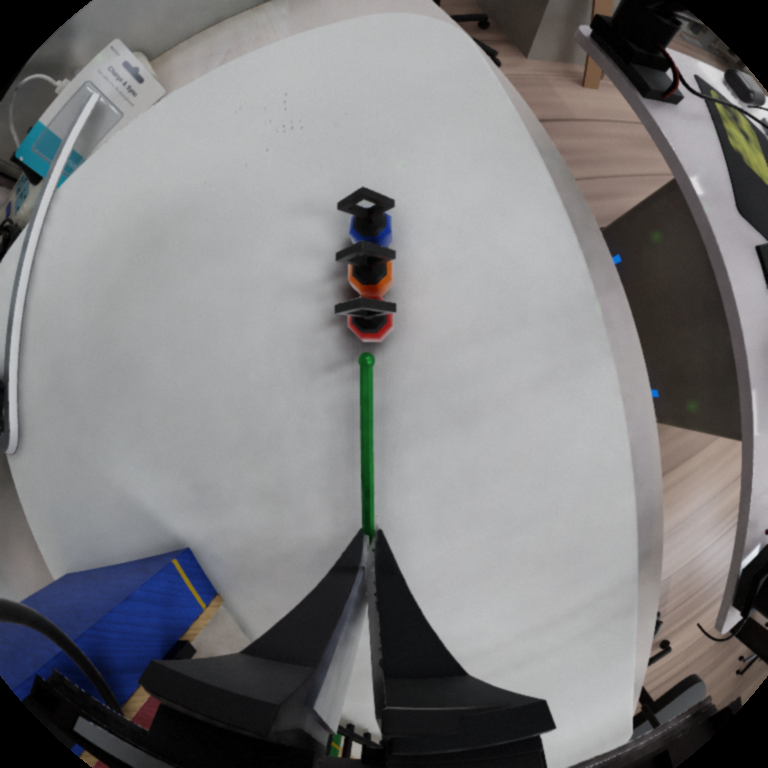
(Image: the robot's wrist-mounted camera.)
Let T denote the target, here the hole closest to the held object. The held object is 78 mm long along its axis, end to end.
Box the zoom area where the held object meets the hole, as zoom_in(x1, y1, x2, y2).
zoom_in(250, 220, 500, 470)
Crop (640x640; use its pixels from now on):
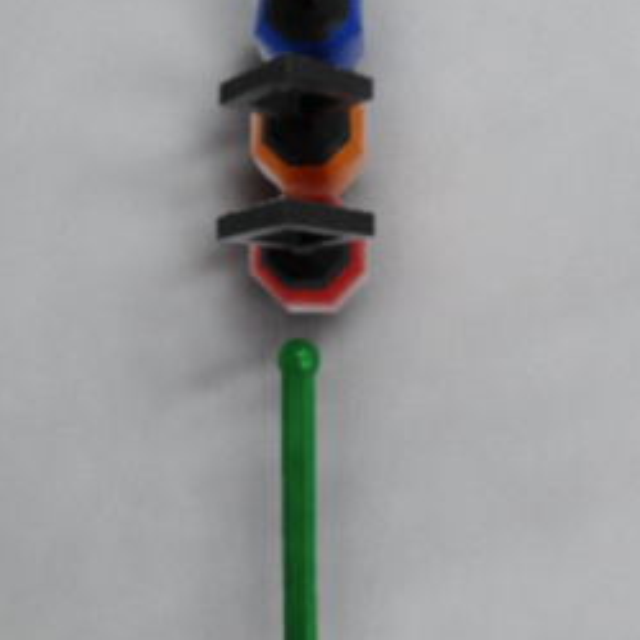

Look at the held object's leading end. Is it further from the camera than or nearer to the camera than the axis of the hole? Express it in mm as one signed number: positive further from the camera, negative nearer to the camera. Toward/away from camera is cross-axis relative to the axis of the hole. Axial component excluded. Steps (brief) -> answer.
Leading end at (298, 337), hole at (295, 101)
Gap along the axis ≈ 28.9 mm
Pushed straight in, it lands at (298, 109)
Its miss has a component of 8.1 px further from the camera
Scale that way ≈ 2.59 px/mm
Offset = 8.1 / 2.59 = 3.1 mm
So: 3.1
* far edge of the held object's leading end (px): (298, 339)
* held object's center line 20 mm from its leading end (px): (299, 502)
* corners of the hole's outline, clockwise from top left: (247, 103), (289, 85), (344, 100), (300, 116)
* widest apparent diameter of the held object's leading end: 40 px
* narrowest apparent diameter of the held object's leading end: 5 px
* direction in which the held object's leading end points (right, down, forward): [-0.01, -1.00, 0.02]
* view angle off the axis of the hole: 71°
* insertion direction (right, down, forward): [-0.01, -1.00, -0.03]
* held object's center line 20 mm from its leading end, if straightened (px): (299, 501)
